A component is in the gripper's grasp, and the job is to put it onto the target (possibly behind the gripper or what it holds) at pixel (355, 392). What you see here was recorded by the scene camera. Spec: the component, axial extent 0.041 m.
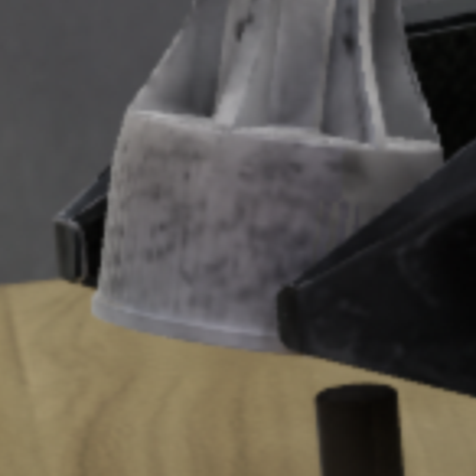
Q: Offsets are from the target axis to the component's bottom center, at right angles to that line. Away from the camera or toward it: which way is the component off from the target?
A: toward

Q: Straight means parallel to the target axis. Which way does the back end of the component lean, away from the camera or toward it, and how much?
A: Away from the camera, 6 degrees.

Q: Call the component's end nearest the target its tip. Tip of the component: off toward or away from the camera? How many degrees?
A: Toward, 6°

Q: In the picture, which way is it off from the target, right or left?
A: left

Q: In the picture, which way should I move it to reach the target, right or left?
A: right

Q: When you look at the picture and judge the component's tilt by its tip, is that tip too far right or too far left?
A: The tip is too far left.

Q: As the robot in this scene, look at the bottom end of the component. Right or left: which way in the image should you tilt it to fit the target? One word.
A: right
